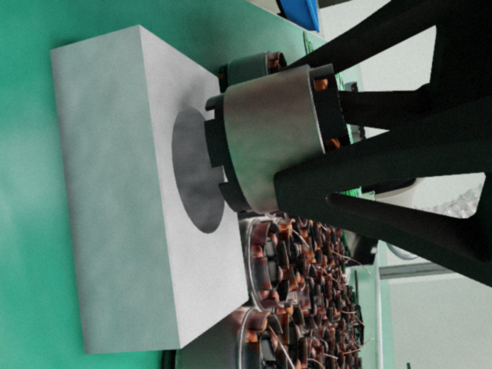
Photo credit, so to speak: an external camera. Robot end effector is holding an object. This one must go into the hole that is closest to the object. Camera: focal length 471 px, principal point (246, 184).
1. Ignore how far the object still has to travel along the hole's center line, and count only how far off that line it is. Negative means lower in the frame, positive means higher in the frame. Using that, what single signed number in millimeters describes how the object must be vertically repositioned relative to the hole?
-3 mm
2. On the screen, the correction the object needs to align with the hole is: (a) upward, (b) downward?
(b) downward
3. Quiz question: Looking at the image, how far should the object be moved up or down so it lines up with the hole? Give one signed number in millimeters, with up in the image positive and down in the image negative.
-3 mm
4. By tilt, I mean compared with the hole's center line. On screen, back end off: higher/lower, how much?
Higher, 3°
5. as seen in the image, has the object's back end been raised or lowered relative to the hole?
it's been raised.
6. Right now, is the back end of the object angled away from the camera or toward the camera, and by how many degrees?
Away from the camera, 3 degrees
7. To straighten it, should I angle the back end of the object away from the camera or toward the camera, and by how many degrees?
Toward the camera, 3 degrees
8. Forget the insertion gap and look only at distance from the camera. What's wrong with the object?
Too close to the camera.
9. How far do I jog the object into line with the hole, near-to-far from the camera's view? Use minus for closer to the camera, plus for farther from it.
+5 mm
